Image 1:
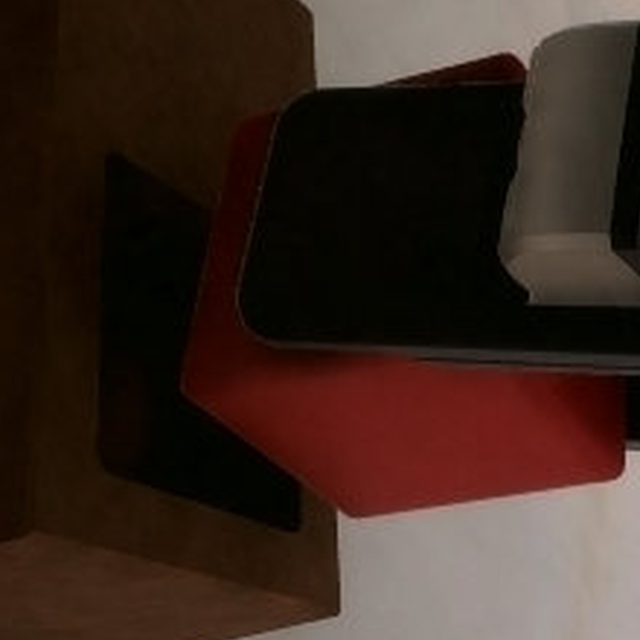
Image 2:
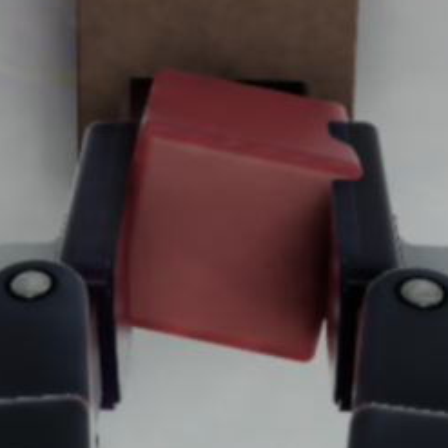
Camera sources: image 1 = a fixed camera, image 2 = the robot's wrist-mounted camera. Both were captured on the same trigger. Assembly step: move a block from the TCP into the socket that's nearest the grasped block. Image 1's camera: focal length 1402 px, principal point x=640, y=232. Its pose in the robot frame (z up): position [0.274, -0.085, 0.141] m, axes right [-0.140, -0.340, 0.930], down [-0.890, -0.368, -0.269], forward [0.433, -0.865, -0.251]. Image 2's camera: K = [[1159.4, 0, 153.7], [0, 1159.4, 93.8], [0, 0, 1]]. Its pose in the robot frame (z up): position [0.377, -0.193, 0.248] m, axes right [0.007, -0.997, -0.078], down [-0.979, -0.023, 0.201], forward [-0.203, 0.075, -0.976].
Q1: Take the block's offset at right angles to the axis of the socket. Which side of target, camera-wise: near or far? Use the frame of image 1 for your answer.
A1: Far.
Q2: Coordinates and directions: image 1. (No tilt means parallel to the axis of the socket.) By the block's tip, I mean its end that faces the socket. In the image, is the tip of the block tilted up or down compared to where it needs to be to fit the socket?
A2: up
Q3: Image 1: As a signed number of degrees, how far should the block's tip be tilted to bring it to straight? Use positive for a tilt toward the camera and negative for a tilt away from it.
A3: +2°
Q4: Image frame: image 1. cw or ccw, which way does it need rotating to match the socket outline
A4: ccw
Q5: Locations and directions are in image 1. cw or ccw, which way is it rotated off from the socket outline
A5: cw
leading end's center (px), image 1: x=290, y=325
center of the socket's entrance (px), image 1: x=208, y=350
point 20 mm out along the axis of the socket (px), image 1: x=397, y=295
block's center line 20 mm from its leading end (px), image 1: x=481, y=287
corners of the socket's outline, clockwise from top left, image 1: x=105, y=145, x=292, y=262, x=301, y=536, x=96, y=468
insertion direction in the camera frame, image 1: [-0.93, 0.27, 0.25]
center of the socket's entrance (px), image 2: x=212, y=170
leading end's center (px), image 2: x=231, y=171
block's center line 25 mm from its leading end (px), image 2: x=229, y=236
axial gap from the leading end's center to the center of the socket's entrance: 6.9 mm
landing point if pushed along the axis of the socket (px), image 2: x=232, y=160
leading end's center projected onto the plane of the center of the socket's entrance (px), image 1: x=228, y=343
